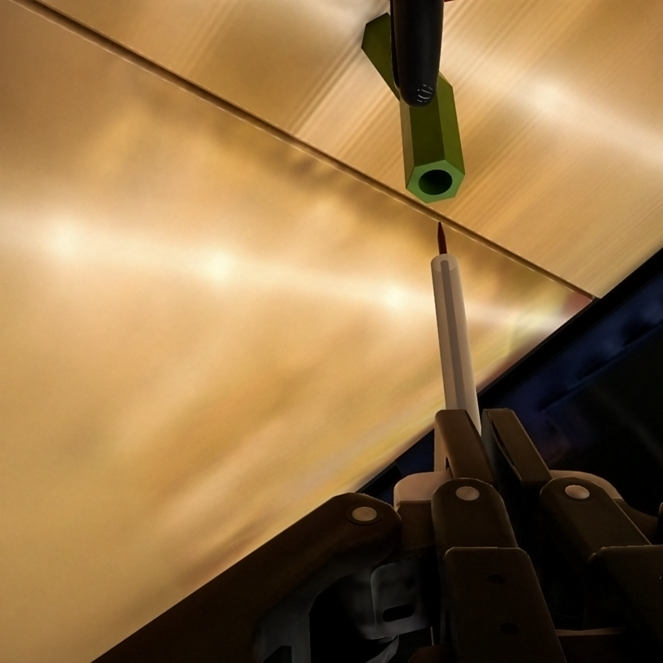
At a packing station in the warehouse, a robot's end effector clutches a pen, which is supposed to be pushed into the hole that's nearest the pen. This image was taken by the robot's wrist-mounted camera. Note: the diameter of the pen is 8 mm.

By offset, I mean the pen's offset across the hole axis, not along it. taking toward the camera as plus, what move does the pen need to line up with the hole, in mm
+3.4 mm
